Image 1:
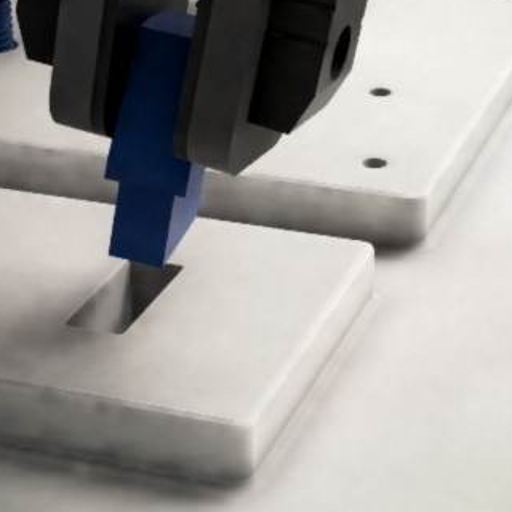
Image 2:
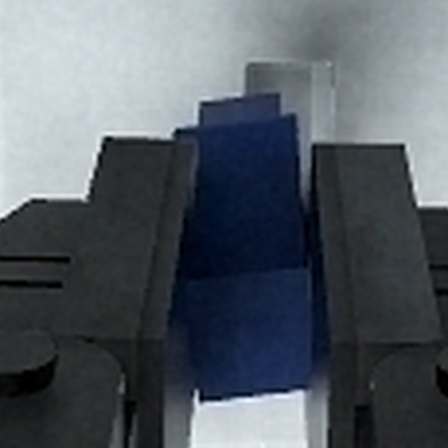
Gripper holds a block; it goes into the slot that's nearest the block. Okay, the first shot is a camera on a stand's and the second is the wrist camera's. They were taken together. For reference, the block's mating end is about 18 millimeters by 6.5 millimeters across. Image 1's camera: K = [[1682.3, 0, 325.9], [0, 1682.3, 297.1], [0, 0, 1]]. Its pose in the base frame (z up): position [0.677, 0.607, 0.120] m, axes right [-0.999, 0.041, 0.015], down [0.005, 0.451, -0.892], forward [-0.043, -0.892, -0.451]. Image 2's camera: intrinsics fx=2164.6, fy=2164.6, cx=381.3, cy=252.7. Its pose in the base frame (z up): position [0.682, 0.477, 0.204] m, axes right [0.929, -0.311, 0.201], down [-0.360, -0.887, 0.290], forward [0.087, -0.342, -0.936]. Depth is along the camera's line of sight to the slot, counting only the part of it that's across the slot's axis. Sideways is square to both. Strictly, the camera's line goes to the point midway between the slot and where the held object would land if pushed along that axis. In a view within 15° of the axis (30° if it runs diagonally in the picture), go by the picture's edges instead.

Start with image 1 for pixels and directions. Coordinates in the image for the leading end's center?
(154, 234)
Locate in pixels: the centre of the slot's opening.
(126, 293)
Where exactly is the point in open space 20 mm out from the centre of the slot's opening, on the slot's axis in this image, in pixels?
(119, 141)
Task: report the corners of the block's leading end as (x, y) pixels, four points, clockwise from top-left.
(146, 204), (196, 216), (162, 268), (107, 255)
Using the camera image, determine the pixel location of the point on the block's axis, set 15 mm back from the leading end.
(173, 116)
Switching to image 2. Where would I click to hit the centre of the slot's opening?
(287, 174)
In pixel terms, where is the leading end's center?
(255, 201)
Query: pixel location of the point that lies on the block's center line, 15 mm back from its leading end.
(253, 274)
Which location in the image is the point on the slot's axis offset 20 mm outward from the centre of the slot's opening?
(329, 241)
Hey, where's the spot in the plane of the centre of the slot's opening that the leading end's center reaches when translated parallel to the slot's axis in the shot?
(240, 174)
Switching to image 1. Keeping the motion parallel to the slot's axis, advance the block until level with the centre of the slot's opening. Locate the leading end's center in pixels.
(156, 299)
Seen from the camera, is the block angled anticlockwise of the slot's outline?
Yes
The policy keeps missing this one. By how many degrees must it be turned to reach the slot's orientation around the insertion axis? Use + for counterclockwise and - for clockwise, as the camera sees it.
-9°
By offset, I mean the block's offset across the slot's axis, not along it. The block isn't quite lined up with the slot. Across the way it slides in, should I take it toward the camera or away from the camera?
away
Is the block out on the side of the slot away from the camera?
No
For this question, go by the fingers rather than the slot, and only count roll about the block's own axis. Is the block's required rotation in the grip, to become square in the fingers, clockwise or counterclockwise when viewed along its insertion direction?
Clockwise
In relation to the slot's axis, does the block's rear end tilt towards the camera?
No
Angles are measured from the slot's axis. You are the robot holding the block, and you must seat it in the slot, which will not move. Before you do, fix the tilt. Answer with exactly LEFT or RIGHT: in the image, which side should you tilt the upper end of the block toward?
LEFT
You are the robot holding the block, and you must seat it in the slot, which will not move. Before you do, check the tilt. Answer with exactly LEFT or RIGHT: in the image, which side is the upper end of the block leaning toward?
RIGHT
